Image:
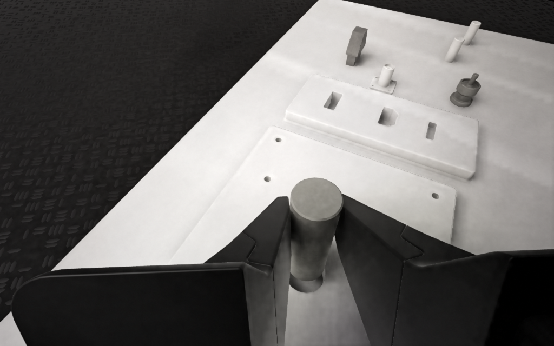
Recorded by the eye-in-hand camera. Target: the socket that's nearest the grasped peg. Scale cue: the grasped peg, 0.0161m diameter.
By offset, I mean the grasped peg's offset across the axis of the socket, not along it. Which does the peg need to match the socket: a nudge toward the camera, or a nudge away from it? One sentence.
It needs a nudge toward the camera.
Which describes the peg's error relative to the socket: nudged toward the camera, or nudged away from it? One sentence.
It's nudged away from the camera.
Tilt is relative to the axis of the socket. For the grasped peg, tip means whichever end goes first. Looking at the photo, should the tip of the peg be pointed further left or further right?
It should be pointed further left.
